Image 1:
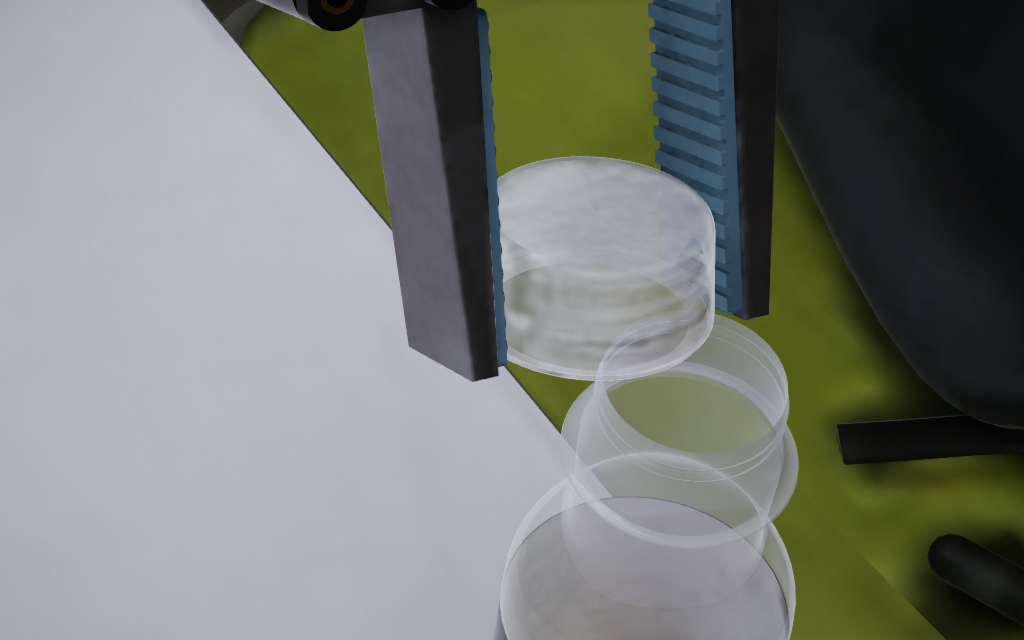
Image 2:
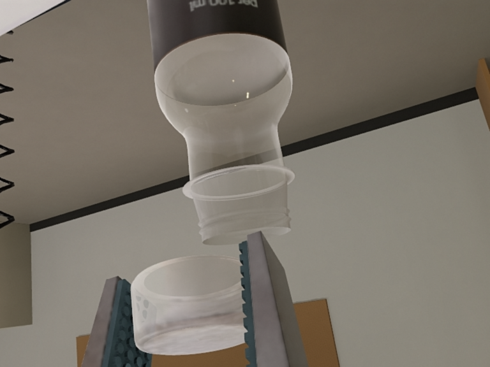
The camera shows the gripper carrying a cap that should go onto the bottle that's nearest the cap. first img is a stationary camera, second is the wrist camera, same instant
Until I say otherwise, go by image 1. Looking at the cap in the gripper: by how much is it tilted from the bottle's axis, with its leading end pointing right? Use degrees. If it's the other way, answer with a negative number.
6

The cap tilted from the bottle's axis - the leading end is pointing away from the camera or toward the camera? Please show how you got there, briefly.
Leading end at (587, 315)
20 mm back along its center line: (595, 212)
If it were straight, that would be at (603, 234)
The difference has a component of 23.5 px away from the camera
At about 4.39 px/mm, that's 23.5 / 4.39 = 5.4 mm
Its back end leans asin(5.4 / 20) = 16° that way, so its leading end points toward the camera
Answer: Toward

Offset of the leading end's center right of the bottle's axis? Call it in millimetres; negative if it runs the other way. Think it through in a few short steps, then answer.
Leading end at (587, 315), bottle at (693, 391)
Gap along the axis ≈ 15.5 mm
Pushed straight on, it lands at (576, 375)
Its miss has a component of 117.5 px left
Scale that way ≈ 5.84 px/mm
Offset = 117.5 / 5.84 = 20.1 mm
Answer: -20.1
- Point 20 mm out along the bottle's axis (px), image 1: (710, 314)
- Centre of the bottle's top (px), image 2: (245, 228)
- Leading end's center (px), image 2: (195, 279)
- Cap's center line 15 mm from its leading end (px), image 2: (199, 324)
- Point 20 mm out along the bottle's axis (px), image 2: (254, 284)
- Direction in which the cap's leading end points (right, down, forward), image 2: [-0.14, -0.83, 0.53]
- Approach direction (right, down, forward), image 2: [-0.15, -0.95, 0.27]
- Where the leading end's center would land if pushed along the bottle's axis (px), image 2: (190, 234)

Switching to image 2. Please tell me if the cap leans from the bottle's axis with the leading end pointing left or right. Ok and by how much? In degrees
Right, 1 degree

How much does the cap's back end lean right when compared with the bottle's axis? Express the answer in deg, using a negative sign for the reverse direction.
-1
